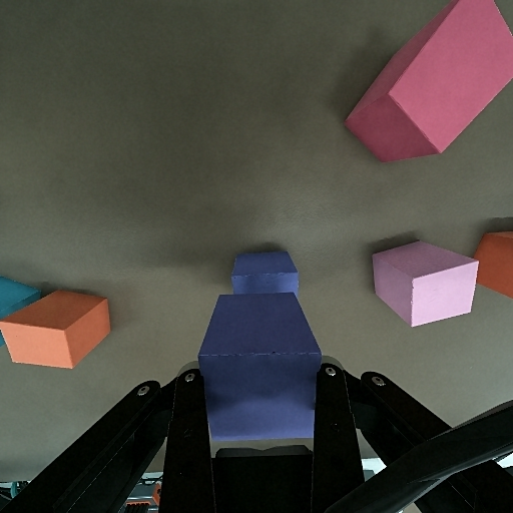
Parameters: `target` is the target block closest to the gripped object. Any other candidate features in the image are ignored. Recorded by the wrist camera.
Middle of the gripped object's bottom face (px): [258, 324]
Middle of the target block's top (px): [266, 302]
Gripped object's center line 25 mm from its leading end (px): [259, 346]
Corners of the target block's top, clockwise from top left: [230, 276], [299, 272], [297, 324], [237, 328]
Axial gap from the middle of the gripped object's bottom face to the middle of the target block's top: 24 mm
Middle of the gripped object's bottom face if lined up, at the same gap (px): [268, 319]
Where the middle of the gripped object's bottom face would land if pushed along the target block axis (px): [257, 306]
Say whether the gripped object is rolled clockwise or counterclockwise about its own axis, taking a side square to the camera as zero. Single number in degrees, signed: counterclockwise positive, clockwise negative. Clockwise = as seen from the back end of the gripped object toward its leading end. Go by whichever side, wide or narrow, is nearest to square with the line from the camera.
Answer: 1
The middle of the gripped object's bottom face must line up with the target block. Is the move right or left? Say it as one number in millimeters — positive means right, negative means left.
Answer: 9
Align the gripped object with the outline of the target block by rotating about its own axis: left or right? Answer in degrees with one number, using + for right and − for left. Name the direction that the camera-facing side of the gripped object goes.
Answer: -1
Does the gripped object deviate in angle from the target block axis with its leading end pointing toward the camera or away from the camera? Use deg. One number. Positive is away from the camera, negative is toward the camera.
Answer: 7
